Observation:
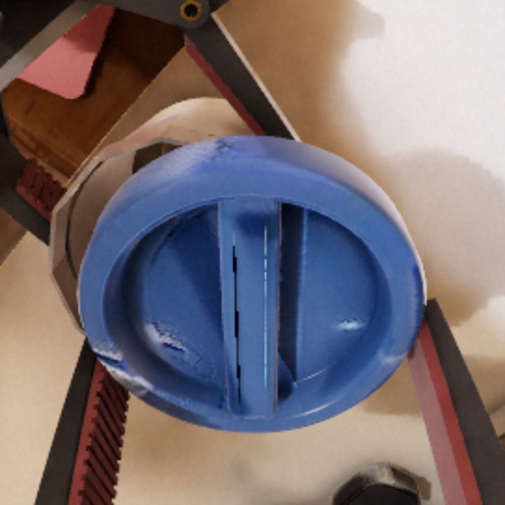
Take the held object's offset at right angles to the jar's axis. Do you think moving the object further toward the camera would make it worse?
Yes
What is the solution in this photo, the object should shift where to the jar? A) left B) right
A
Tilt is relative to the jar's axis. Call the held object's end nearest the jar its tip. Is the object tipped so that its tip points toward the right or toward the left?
Its tip points toward the left.
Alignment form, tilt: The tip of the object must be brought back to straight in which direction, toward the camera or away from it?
The tip must be brought back 9° away from the camera.
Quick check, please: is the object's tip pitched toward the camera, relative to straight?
Yes
